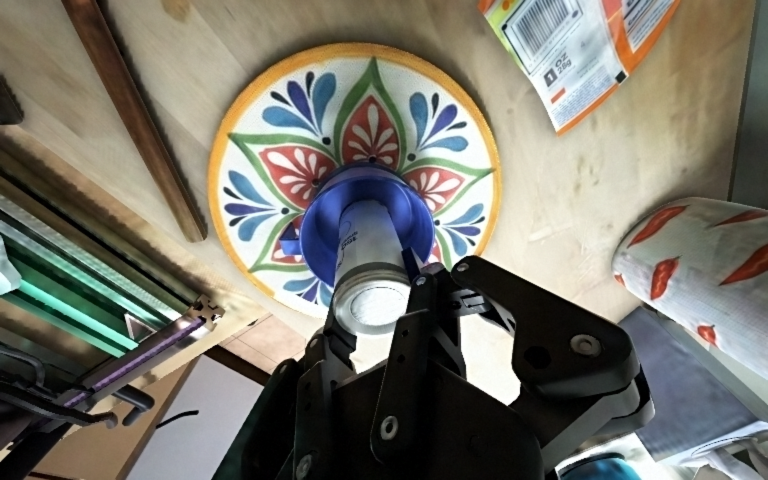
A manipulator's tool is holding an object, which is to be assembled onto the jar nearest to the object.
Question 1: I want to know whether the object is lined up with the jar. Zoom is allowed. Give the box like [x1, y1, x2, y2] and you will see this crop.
[290, 220, 460, 390]
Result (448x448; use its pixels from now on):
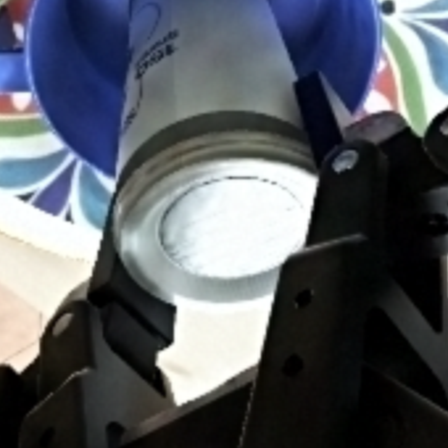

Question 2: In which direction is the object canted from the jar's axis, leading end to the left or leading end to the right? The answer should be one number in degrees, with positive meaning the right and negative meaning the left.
+1

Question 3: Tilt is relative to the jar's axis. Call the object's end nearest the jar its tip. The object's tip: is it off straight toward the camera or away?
Toward, by 5°.

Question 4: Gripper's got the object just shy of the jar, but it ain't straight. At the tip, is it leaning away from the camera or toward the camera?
Toward

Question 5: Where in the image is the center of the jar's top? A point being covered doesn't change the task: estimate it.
x=227, y=204

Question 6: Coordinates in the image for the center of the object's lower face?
x=233, y=220

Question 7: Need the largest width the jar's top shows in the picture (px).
224 px

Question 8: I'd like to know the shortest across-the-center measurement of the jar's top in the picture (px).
170 px

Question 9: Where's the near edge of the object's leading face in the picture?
x=220, y=130

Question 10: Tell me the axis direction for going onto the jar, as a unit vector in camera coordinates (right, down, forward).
[-0.12, -0.47, 0.88]

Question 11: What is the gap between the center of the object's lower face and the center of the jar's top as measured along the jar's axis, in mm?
6 mm

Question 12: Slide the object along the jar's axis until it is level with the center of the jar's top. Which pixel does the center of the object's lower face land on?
x=230, y=202

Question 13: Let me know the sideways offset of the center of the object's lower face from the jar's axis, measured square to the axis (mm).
1 mm
